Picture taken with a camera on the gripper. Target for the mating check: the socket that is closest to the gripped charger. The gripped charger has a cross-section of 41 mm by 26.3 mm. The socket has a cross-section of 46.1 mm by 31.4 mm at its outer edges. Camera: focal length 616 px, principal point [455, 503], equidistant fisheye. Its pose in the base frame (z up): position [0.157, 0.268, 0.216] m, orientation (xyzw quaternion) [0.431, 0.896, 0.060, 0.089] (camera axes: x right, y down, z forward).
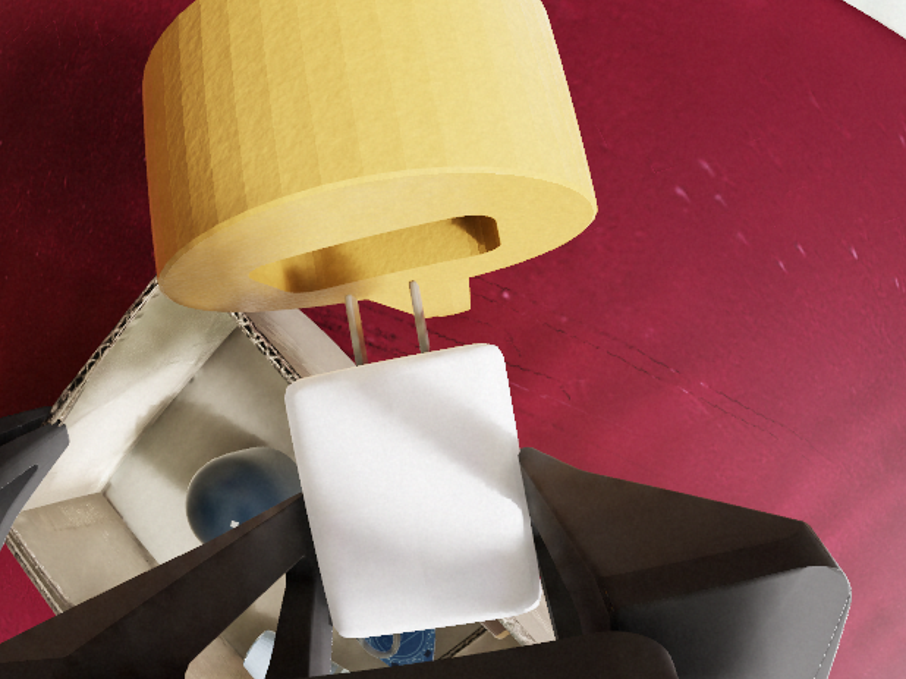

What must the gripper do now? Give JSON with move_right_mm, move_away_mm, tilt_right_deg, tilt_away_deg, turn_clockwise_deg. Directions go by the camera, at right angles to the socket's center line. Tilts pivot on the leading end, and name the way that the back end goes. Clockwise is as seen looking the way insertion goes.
{"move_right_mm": 0.7, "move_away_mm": -2.4, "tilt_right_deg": 0, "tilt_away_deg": 0, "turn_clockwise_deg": -4}
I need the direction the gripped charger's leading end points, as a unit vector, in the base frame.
[-0.67, -0.75, -0.01]
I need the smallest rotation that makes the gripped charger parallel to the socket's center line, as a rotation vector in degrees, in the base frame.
[0, 0, 0]
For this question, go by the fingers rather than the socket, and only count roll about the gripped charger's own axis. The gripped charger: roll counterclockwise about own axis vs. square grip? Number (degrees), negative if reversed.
-0.8
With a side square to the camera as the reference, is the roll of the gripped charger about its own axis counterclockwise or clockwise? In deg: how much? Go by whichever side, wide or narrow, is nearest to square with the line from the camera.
counterclockwise, 8.1°
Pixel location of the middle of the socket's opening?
[379, 257]
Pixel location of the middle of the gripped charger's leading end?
[381, 289]
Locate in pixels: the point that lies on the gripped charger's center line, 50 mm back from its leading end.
[427, 539]
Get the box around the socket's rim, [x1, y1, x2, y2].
[235, 209, 502, 296]
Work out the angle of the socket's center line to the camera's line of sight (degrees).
75.7°
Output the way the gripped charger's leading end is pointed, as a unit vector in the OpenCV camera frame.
[-0.17, -0.97, -0.16]
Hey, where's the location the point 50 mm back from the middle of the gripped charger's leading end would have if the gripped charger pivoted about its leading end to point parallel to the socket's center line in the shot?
[427, 539]
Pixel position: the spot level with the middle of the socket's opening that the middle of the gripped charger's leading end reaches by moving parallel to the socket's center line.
[376, 261]
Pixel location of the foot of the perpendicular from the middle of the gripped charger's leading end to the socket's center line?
[384, 286]
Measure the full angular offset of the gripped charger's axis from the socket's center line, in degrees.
0.4°
